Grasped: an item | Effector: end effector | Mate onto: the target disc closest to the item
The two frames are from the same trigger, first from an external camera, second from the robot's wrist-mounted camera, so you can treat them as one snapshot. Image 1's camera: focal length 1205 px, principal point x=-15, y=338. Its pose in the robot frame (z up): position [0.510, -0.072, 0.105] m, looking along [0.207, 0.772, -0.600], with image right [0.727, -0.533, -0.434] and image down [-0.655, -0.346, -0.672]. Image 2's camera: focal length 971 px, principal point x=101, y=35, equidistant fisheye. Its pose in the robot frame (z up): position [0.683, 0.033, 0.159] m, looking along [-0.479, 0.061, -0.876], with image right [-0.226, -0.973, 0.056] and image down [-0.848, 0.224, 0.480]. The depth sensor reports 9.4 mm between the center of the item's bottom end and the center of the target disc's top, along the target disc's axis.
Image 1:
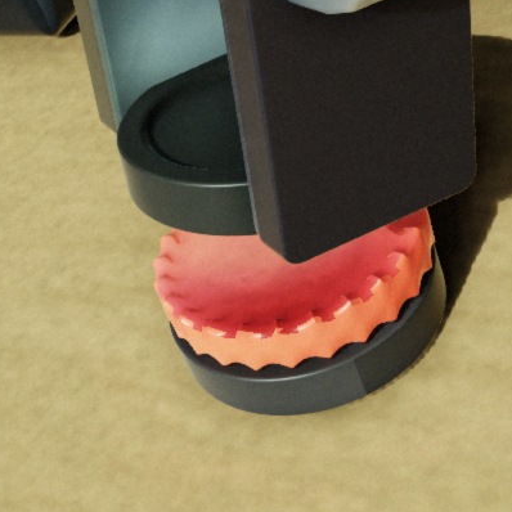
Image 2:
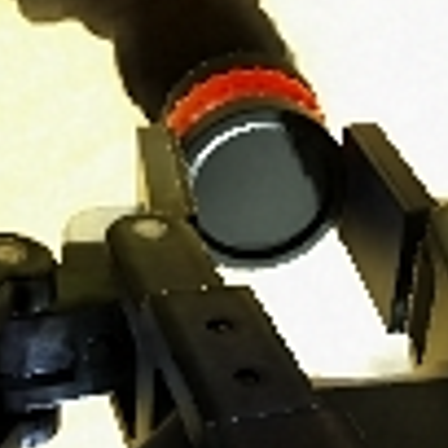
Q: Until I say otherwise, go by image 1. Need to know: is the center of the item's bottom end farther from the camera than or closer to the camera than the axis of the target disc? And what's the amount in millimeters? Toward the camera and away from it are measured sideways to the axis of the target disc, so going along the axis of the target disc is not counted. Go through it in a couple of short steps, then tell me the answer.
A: Image 1: leading end at x=268, y=156, target disc at x=280, y=232
Image 2: leading end at x=254, y=177, target disc at x=249, y=156
Let g be the gap along the axis, d the offset away from image 1's camera, and s the offset to the right in image 1
s ≈ 1.7 mm
In image 1 it looks 8.4 mm out along the axis: 0.78 g + 0.63 d = 8.4
In image 2 it looks 3.9 mm out along the axis: 0.61 g - 0.5 d - 0.61 s = 3.9
Solving: g = 9.4 mm, d = 1.6 mm
Answer: 1.6 mm farther
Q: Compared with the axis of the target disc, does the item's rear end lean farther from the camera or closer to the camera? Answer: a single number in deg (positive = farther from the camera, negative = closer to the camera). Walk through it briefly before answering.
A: Leading end at x=268, y=156
10 mm back along its center line: x=254, y=76
If it were straight, that would be at x=240, y=86
The difference has a component of 4.5 px farther from the camera
At about 4.94 px/mm, that's 4.5 / 4.94 = 0.9 mm
Its rear end leans asin(0.9 / 10) = 5° that way, so its leading end points closer to the camera
Answer: +5
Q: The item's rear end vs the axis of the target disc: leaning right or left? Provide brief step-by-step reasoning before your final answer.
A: Leading end at x=268, y=156
10 mm back along its center line: x=254, y=76
If it were straight, that would be at x=240, y=86
The difference has a component of 16.4 px right
At about 9.66 px/mm, that's 16.4 / 9.66 = 1.7 mm
Its rear end leans asin(1.7 / 10) = 10° that way, so its leading end points left
Answer: right
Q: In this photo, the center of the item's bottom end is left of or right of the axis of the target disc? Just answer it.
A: right
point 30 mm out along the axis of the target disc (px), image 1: x=196, y=18
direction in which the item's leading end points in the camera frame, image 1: [0.28, 0.78, 0.56]
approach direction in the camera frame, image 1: [0.43, 0.67, 0.60]
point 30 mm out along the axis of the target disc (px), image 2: x=281, y=262
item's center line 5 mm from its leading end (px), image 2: x=259, y=189
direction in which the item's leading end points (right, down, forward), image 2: [-0.03, -0.30, 0.95]
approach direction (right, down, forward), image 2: [-0.06, -0.48, 0.88]
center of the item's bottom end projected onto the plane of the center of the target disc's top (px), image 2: x=244, y=147
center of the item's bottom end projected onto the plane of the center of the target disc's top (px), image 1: x=291, y=218
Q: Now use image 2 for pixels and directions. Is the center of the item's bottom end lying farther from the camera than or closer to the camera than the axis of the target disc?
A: closer
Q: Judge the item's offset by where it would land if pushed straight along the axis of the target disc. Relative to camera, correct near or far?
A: Far
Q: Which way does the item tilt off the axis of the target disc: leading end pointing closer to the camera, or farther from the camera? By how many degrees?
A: 11° farther
